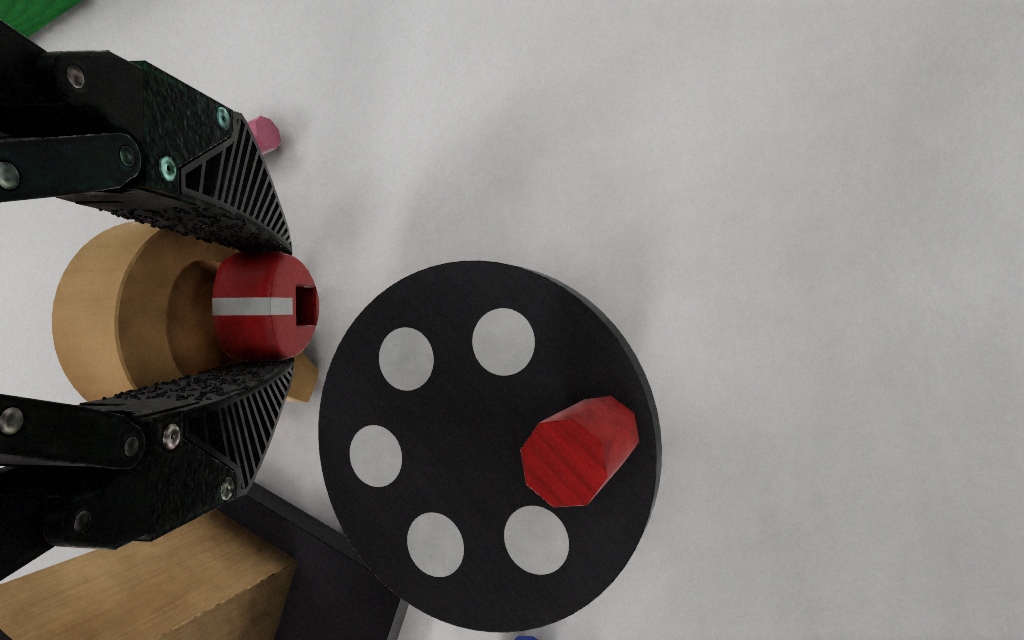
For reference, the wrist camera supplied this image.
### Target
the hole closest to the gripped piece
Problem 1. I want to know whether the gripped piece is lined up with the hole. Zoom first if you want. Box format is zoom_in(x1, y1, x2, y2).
zoom_in(30, 150, 330, 450)
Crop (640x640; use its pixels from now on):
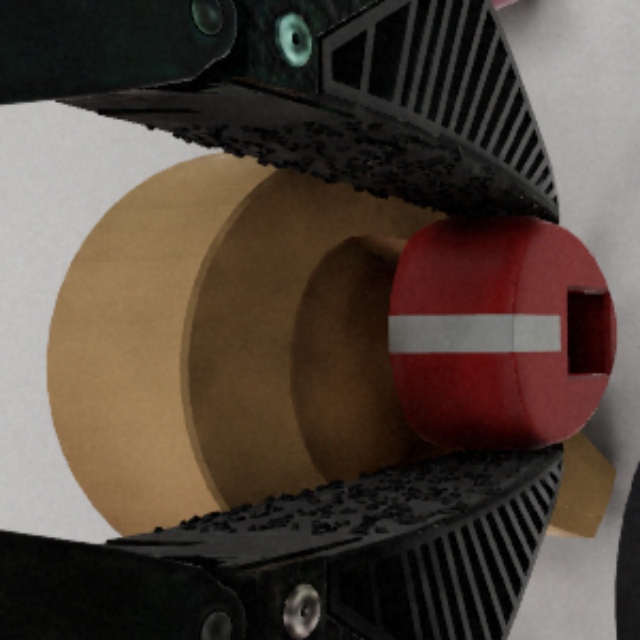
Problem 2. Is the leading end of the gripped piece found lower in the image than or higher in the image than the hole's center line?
higher
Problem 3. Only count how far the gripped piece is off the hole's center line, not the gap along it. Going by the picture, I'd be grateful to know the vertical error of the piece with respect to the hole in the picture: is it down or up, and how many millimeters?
Up, 5 mm
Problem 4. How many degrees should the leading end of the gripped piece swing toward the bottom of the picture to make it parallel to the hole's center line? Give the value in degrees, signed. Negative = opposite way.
-1
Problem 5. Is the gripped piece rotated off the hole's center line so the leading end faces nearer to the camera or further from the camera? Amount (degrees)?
nearer, 14°
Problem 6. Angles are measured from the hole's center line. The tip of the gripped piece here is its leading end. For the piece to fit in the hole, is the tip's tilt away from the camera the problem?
No
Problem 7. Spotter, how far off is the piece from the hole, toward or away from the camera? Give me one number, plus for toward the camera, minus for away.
-3 mm
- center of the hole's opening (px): (399, 367)
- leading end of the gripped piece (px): (449, 334)
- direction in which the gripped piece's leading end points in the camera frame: [-0.99, 0.00, 0.14]
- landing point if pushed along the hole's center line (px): (415, 334)
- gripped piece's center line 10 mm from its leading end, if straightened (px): (503, 333)
